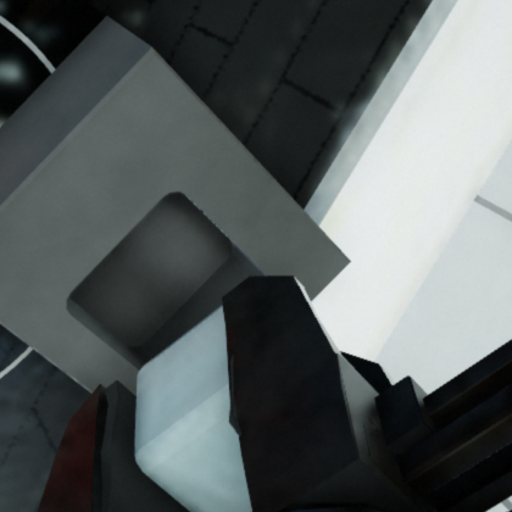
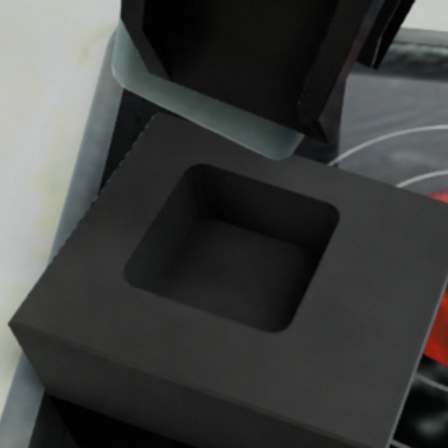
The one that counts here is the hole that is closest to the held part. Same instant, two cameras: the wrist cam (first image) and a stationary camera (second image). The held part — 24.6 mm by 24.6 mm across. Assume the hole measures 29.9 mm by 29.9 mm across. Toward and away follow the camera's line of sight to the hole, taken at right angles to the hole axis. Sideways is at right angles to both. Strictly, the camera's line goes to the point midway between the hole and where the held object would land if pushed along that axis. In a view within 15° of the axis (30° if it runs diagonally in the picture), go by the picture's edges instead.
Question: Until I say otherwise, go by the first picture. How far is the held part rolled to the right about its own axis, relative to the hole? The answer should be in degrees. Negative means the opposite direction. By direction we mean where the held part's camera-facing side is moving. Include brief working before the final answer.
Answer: Across its leading end, its midline runs from (182, 413) to (296, 329)
Matched to the hole, that would run from (181, 412) to (297, 331)
So it's rolled about 2° to the left
Answer: -2
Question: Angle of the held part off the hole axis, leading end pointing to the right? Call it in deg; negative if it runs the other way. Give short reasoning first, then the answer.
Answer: Leading end at (238, 372)
10 mm back along its center line: (241, 410)
If it were straight, that would be at (265, 404)
The difference has a component of 21.9 px to the left
At about 6.53 px/mm, that's 21.9 / 6.53 = 3.4 mm
Its tail end leans asin(3.4 / 10) = 20° that way, so its leading end points to the right
Answer: 20
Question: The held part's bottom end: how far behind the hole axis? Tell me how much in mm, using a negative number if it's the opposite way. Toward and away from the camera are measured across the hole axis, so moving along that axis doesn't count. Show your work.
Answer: The first picture: leading end at (238, 372), hole at (168, 291)
The second picture: leading end at (227, 94), hole at (235, 242)
Let g be the gap along the axis, d the offset away from the first picture's camera, and s the offset to the right in the first picture
s ≈ 0.0 mm
In the first picture it looks 17.2 mm out along the axis: 0.57 g + 0.82 d = 17.2
In the second picture it looks 0.6 mm across the axis (right is positive): -0.83 d - 0.55 s = 0.6
Solving: g = 31.2 mm, d = -0.7 mm
Answer: -0.7
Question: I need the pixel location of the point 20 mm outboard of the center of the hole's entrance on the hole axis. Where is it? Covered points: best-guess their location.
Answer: (211, 341)
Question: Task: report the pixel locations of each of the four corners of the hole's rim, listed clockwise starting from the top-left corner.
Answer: (175, 184), (270, 278), (162, 389), (58, 305)
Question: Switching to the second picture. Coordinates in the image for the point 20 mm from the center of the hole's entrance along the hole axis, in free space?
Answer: (228, 155)
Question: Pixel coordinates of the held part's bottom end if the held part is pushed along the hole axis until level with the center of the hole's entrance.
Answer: (238, 244)
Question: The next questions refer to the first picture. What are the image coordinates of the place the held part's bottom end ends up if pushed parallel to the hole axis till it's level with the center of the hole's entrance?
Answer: (166, 288)
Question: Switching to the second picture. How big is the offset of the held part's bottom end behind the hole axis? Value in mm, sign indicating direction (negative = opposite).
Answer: -0.4
